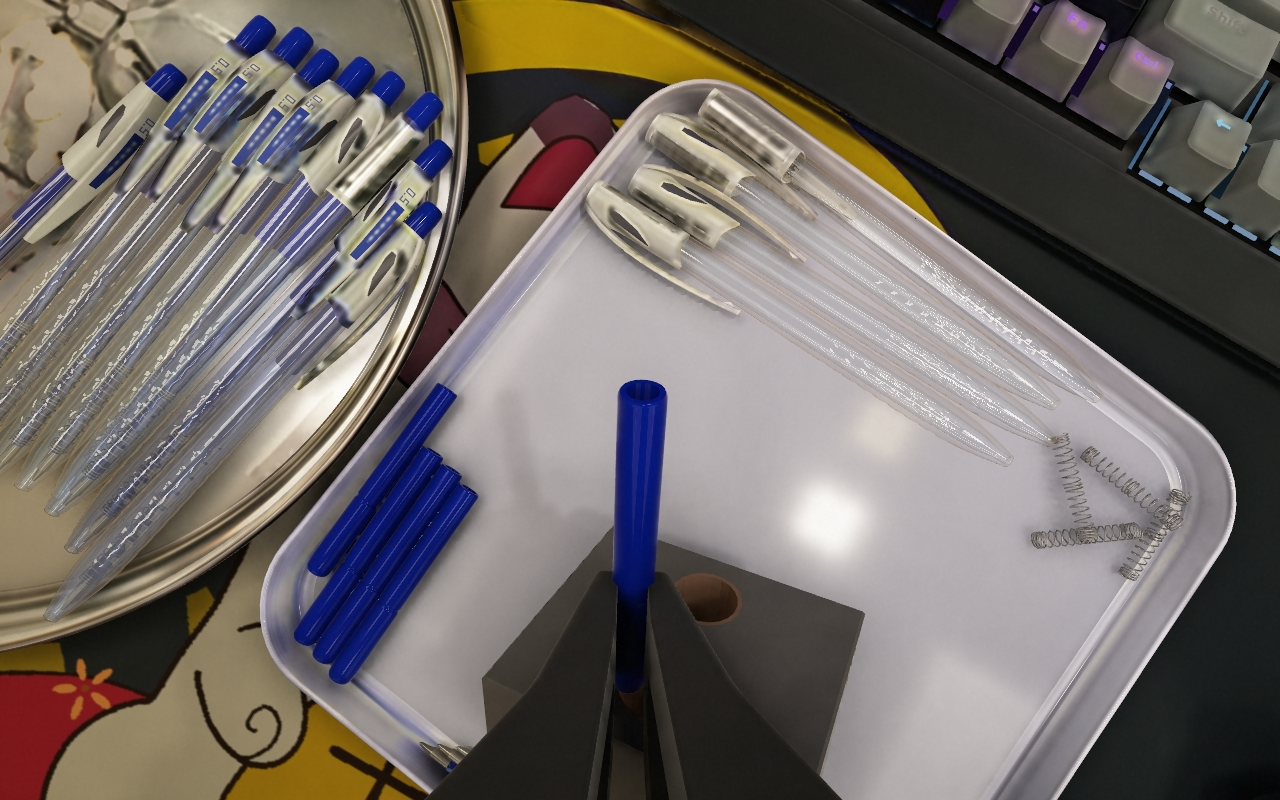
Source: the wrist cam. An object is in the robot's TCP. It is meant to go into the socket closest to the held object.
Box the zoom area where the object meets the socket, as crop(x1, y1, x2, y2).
crop(460, 510, 720, 770)
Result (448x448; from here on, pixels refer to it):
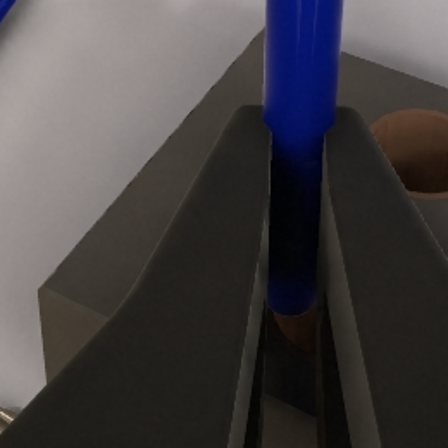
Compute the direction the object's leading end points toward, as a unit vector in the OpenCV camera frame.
[-0.04, 0.85, 0.53]
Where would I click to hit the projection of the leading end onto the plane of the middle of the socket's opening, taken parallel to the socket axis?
[289, 300]
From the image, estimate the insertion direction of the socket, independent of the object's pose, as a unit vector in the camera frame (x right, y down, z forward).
[-0.04, 0.88, 0.47]
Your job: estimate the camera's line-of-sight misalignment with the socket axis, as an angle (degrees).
39.5°
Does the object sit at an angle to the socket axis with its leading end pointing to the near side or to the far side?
far side
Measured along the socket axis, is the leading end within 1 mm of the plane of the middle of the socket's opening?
yes
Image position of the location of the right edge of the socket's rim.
[400, 307]
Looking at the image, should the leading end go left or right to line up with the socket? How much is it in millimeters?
right, 4 mm
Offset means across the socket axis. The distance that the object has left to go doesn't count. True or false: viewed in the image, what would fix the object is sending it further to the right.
True
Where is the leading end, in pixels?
[290, 295]
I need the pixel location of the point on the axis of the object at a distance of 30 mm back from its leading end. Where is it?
[301, 65]
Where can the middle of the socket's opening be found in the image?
[336, 303]
